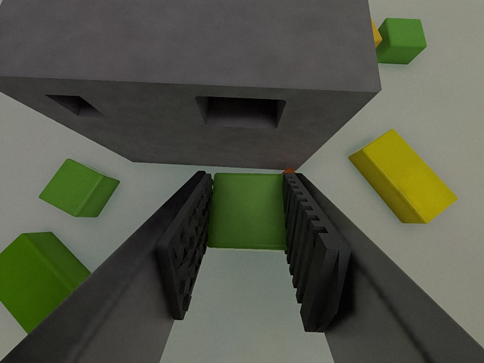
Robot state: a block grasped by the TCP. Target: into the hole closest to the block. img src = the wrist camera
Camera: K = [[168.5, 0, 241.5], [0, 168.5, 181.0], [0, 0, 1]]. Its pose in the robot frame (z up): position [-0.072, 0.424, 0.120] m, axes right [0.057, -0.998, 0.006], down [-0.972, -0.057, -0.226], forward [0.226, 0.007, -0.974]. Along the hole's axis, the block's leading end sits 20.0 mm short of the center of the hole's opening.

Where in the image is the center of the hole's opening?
(240, 114)
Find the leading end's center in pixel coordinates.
(248, 180)
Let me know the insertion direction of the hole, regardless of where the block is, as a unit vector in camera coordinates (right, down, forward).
[0.06, -0.97, 0.23]
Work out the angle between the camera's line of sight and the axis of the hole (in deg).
55°
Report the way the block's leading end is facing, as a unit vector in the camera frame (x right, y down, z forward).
[0.03, -0.91, 0.42]
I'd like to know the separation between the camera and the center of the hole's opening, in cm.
6.6 cm
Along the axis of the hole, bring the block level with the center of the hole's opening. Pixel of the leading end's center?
(250, 139)
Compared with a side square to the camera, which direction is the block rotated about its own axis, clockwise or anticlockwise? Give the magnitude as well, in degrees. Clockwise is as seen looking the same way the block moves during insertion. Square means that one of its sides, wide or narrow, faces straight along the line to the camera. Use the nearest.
0°
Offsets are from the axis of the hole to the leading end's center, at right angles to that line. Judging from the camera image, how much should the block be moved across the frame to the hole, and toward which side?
4.8 mm toward the left
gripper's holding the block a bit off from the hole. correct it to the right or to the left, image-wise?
to the left
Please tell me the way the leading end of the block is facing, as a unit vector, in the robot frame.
[0.98, 0.02, -0.20]
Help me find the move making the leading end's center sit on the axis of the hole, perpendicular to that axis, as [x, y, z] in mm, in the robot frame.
[0.0, 4.9, 19.2]
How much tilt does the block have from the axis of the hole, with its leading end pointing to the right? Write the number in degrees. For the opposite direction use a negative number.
-1
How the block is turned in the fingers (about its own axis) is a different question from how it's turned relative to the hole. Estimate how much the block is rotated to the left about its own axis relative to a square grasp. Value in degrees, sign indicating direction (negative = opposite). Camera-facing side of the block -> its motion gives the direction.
0
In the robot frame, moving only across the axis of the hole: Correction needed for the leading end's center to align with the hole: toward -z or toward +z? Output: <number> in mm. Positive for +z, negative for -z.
19.2
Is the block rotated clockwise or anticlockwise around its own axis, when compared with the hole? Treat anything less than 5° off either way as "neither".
neither
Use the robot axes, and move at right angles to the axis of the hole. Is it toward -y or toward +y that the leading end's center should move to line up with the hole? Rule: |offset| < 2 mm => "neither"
+y
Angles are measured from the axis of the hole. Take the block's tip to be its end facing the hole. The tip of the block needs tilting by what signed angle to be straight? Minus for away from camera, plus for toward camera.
+12°
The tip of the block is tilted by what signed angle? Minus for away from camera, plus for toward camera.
-12°
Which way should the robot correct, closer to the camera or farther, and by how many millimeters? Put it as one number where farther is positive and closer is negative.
-19.2 mm
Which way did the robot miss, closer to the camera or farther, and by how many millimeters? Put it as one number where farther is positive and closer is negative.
+19.2 mm
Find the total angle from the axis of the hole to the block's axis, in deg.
12°
